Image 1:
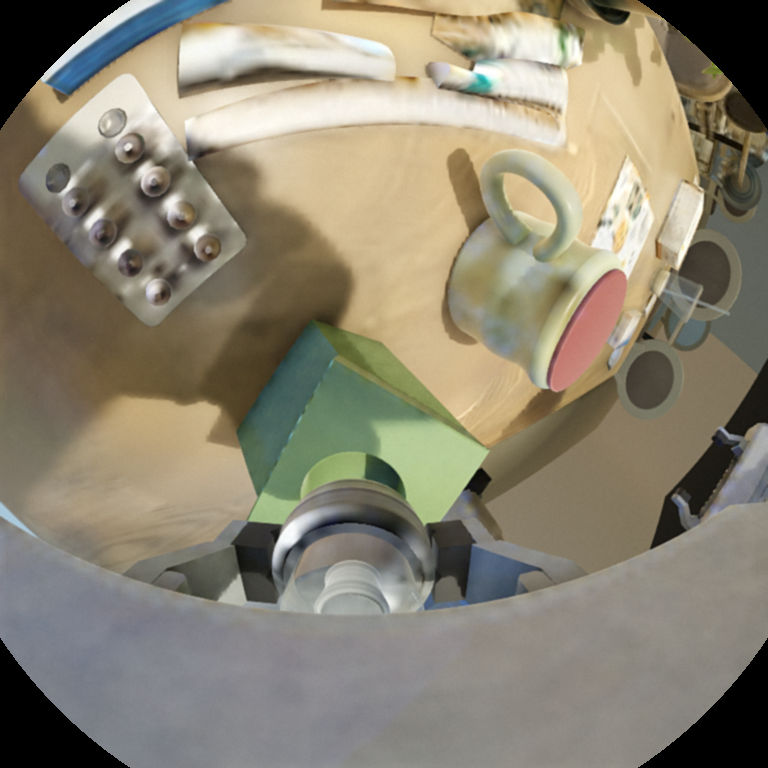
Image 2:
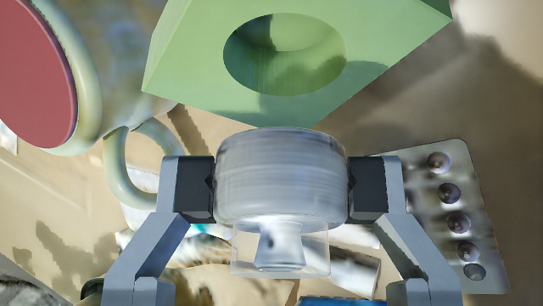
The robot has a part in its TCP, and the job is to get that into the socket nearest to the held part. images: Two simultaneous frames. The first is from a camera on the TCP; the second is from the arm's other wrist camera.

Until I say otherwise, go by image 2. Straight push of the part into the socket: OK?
No. Tilt the part's back end 7° closer to the camera, pivoting on its leading end. Shift the part 0.13 cm right and 0.45 cm closer to the camera. Then slide it straight in.

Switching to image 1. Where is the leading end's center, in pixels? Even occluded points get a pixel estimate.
(354, 539)

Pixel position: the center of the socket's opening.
(353, 500)

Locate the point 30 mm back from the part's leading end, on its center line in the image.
(352, 602)

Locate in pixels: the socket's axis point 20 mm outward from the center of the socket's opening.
(352, 528)

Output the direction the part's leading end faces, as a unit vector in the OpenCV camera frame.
[-0.07, -0.01, 1.00]

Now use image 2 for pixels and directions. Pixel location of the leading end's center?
(280, 151)

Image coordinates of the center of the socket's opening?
(284, 60)

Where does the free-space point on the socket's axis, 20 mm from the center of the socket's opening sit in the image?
(284, 109)

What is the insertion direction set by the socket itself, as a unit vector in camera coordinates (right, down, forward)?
[0.02, -0.89, 0.46]

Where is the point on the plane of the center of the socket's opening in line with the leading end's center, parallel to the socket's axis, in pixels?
(281, 68)

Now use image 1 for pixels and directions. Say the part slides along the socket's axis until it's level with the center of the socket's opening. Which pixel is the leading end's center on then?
(355, 490)

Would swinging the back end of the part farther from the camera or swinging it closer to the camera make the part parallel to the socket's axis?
farther

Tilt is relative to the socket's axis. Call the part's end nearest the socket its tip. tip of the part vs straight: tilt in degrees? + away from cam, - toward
+7°
